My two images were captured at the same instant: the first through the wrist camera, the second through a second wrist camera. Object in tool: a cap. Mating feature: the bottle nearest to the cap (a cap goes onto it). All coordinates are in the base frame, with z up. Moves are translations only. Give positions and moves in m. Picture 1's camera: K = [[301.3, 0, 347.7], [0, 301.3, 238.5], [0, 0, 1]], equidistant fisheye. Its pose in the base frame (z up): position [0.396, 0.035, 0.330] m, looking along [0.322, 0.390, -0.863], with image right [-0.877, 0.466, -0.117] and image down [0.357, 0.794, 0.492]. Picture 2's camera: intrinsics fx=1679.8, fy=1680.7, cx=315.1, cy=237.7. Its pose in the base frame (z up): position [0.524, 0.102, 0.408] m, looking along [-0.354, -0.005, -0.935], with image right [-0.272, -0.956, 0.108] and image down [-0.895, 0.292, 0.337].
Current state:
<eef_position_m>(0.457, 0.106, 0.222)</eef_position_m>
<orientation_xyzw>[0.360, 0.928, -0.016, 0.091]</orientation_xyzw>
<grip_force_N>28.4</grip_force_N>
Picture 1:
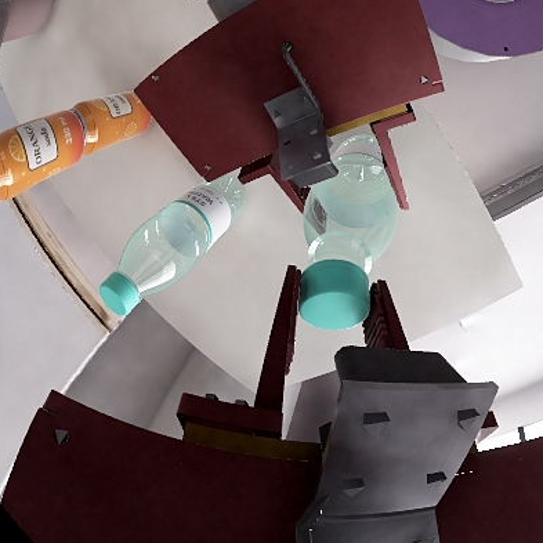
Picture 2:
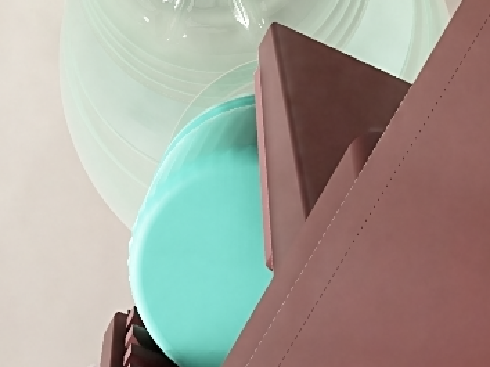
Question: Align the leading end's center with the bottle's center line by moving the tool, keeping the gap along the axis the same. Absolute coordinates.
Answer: (0.456, 0.104, 0.222)
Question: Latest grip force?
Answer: 28.4 N
